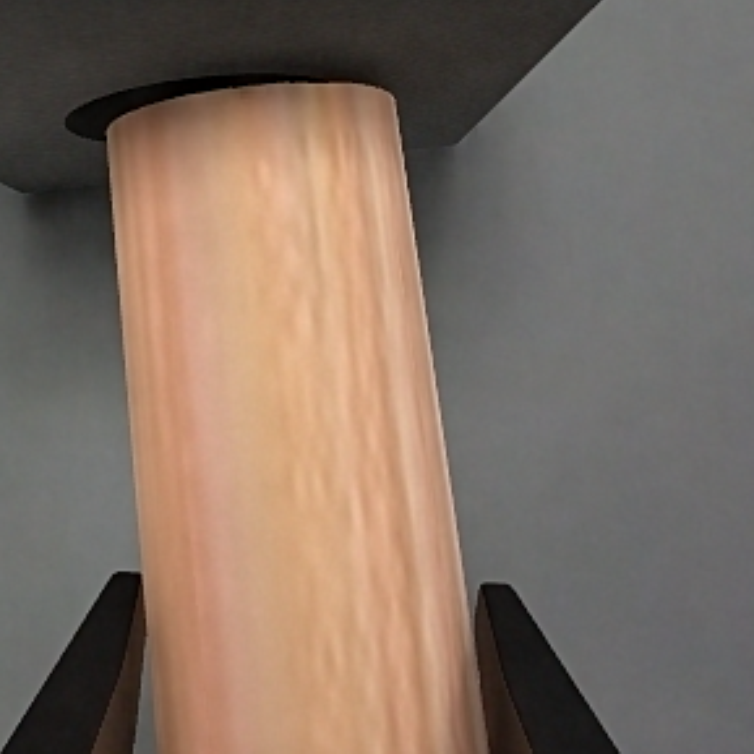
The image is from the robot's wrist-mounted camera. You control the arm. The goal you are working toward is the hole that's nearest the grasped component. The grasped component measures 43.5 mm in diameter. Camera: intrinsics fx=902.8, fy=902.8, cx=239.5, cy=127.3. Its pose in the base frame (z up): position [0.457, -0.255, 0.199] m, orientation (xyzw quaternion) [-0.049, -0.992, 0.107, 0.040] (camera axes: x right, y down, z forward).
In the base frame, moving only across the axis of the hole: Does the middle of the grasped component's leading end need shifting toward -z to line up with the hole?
Yes
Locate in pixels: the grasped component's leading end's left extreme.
[107, 133]
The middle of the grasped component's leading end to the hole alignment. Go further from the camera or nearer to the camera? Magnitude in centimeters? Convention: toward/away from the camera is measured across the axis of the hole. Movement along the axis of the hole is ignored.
0.43 cm further
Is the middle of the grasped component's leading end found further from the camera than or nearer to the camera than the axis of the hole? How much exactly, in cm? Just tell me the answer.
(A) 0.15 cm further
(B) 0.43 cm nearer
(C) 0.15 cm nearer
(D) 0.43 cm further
B
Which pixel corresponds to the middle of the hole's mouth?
[207, 114]
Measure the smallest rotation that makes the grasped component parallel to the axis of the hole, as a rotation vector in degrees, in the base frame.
[1, 0, 0]
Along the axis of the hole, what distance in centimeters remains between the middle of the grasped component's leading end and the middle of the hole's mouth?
0.24 cm
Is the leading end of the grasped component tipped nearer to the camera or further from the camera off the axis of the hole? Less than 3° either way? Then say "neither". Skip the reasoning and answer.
neither
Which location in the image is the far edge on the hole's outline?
[213, 141]
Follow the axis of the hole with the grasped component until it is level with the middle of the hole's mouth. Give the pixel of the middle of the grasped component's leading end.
[248, 103]
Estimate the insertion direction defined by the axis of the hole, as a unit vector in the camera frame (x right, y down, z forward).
[-0.11, -0.97, 0.21]
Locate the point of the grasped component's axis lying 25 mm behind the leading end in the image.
[269, 284]
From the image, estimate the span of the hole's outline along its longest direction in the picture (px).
285
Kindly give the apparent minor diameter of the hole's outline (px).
65
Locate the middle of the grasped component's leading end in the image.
[250, 118]
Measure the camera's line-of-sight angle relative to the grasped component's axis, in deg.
78
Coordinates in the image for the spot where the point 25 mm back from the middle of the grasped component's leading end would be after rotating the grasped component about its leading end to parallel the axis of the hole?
[268, 284]
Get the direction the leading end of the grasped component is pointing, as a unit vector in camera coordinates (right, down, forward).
[-0.11, -0.98, 0.19]
